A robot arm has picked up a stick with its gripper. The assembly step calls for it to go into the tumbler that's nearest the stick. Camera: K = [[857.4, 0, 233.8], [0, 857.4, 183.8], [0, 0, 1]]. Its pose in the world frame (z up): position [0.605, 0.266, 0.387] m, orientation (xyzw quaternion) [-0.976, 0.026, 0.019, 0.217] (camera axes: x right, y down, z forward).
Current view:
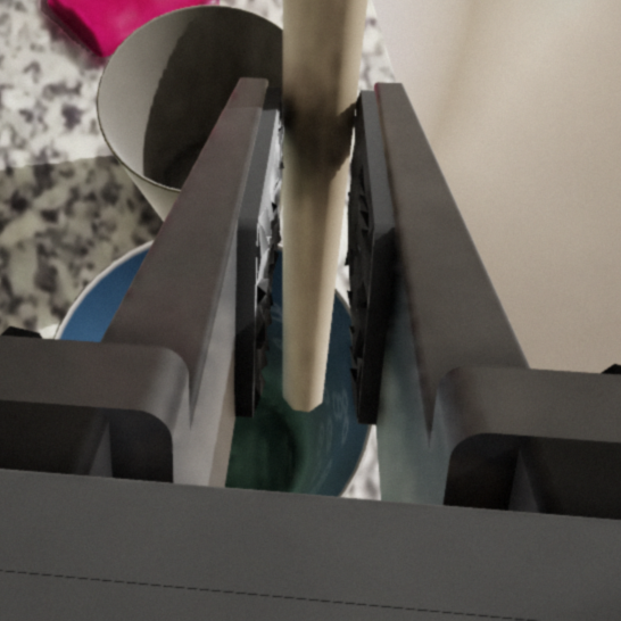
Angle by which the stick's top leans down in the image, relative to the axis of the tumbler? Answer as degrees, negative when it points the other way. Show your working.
Leading end at (303, 391)
50 mm back along its center line: (308, 308)
If it were straight, that would be at (309, 342)
The difference has a component of 34.4 px up in the image
At about 4.71 px/mm, that's 34.4 / 4.71 = 7.3 mm
Its top leans asin(7.3 / 50) = 8° that way, so its leading end points down in the image
So: -8

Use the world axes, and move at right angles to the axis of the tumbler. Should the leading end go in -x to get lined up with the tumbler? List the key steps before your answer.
Move right ≈ -25.4 mm, along [1.00, -0.04, 0.00]
Move down in the image ≈ -3.0 mm, along [-0.04, -1.00, 0.00]
x: -25.4 × 1.0 + -3.0 × -0.04 = -25.3 mm
So: Yes

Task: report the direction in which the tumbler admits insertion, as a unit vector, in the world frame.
[0.00, 0.00, -1.00]

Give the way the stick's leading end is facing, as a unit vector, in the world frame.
[-0.01, -0.15, -0.99]

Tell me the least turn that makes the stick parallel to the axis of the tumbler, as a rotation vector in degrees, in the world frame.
[8, 0, 0]

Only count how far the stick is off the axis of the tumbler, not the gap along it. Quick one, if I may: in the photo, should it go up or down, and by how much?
Up, 3.0 mm

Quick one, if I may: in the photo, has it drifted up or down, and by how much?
Down, 3.0 mm

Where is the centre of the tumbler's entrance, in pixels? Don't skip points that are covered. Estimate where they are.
(207, 385)

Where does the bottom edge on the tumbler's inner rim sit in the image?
(204, 564)

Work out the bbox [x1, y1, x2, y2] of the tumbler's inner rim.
[46, 233, 371, 563]

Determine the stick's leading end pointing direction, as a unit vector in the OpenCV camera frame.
[0.05, 0.55, 0.83]

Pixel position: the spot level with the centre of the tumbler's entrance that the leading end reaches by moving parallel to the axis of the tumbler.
(302, 395)
